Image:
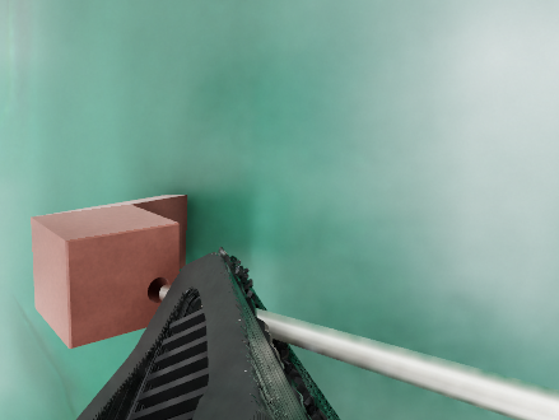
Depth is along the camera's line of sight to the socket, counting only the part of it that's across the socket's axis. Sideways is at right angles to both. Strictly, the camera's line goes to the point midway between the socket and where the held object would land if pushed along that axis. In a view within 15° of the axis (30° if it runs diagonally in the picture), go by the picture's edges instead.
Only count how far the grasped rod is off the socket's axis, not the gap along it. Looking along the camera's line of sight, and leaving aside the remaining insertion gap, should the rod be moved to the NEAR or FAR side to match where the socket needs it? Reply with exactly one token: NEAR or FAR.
NEAR
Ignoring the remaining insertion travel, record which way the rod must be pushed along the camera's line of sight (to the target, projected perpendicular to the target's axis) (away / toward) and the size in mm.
Toward, 2 mm
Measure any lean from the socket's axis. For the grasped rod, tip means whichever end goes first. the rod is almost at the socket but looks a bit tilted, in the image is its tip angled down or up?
its tip is angled down.
